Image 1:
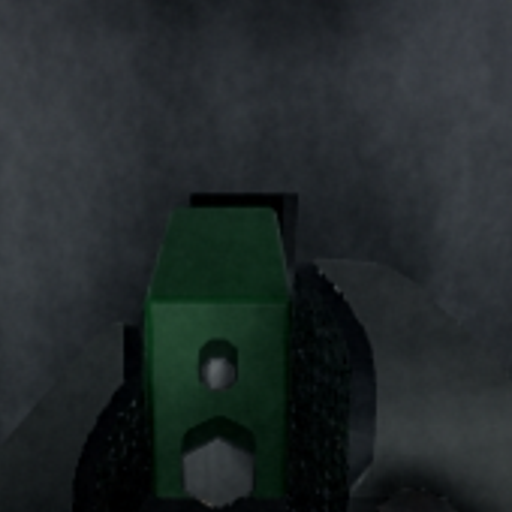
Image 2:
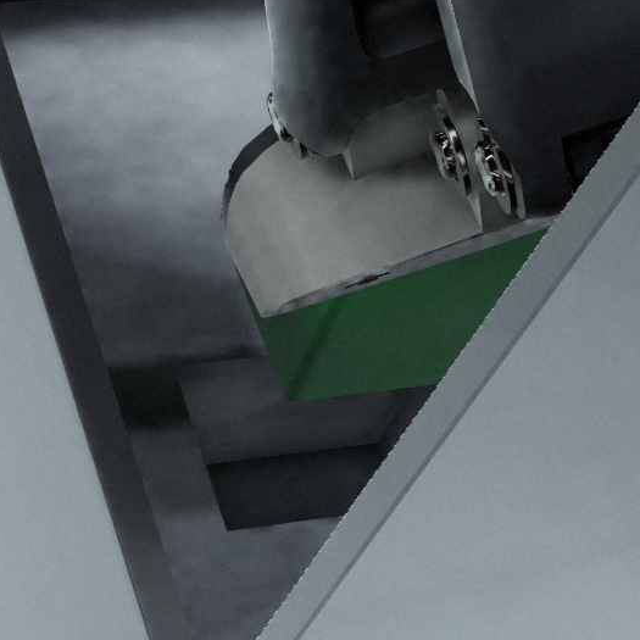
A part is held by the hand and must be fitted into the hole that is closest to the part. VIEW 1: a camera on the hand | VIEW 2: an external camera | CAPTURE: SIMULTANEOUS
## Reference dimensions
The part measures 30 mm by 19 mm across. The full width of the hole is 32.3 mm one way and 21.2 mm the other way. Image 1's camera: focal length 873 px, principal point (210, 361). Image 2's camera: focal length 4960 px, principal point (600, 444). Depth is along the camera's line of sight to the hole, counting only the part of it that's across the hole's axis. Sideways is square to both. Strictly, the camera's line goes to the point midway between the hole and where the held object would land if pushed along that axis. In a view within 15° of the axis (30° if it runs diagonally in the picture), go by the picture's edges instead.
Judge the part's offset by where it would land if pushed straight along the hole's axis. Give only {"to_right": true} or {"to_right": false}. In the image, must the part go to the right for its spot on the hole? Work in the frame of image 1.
{"to_right": true}

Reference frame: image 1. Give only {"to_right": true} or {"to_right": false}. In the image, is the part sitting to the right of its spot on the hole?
{"to_right": false}

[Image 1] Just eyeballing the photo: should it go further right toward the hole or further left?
It should go further right.

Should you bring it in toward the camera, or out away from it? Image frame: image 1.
Out away from it

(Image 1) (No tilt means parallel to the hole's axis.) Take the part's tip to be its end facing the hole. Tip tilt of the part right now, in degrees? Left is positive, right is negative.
-3°

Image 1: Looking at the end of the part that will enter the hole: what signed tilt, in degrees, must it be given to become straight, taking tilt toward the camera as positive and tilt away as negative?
2°
